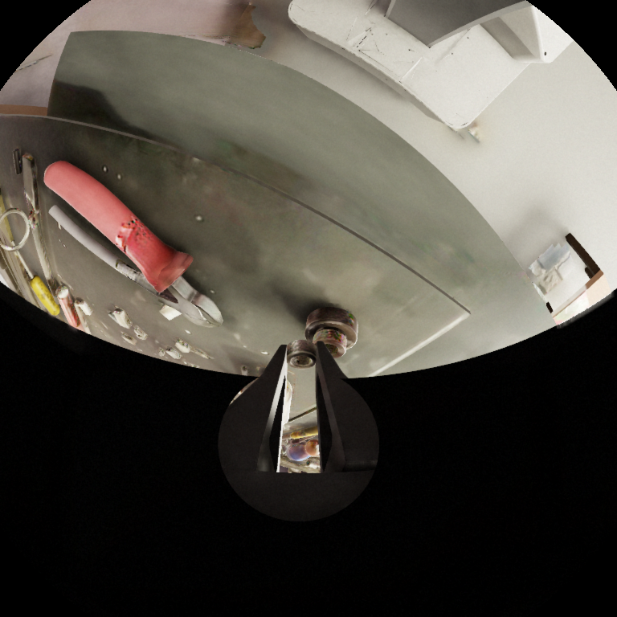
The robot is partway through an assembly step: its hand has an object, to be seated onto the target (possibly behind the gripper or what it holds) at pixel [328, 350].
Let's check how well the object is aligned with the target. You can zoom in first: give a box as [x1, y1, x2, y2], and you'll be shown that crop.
[230, 240, 380, 390]
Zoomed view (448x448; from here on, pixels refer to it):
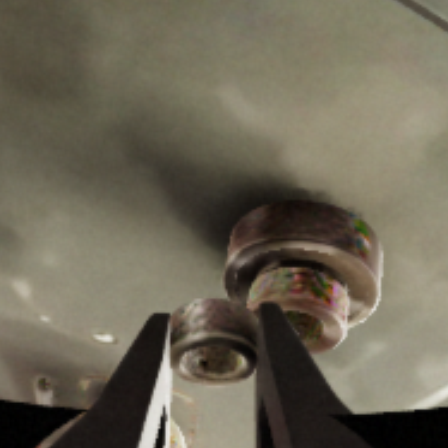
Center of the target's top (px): [294, 330]
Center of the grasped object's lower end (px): [214, 322]
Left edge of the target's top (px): [243, 321]
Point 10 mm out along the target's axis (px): [288, 377]
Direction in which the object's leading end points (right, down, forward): [0.00, -0.72, 0.70]
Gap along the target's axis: 4.2 mm
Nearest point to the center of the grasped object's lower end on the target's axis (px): [292, 349]
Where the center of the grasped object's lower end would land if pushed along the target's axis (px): [218, 303]
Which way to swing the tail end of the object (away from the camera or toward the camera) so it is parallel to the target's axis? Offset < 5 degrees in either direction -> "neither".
neither
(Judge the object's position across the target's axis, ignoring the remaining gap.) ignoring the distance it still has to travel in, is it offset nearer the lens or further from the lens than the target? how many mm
nearer the lens, 4.5 mm
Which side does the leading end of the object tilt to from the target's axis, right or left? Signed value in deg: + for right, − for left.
-9
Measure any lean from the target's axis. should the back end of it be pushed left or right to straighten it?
left
